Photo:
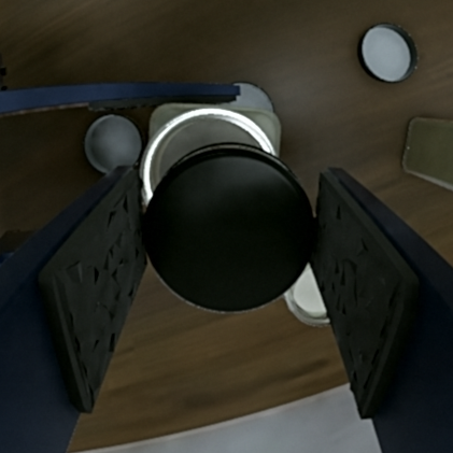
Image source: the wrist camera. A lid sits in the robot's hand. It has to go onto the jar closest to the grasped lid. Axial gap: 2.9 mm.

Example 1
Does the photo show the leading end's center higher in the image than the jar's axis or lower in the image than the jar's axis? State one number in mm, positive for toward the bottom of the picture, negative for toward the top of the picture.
10.4
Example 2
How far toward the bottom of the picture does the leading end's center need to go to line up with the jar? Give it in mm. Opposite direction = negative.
-10.4
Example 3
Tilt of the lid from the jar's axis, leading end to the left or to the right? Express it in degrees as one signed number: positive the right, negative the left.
0
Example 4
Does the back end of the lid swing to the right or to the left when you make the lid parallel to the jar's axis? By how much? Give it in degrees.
0°
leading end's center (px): (229, 222)
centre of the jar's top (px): (208, 180)
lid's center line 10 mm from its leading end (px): (229, 233)
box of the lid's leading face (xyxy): [150, 142, 309, 295]
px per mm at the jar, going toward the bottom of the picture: 3.8
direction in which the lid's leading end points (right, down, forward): [0.06, -0.35, 0.94]
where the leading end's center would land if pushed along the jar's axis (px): (229, 219)
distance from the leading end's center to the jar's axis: 11.7 mm
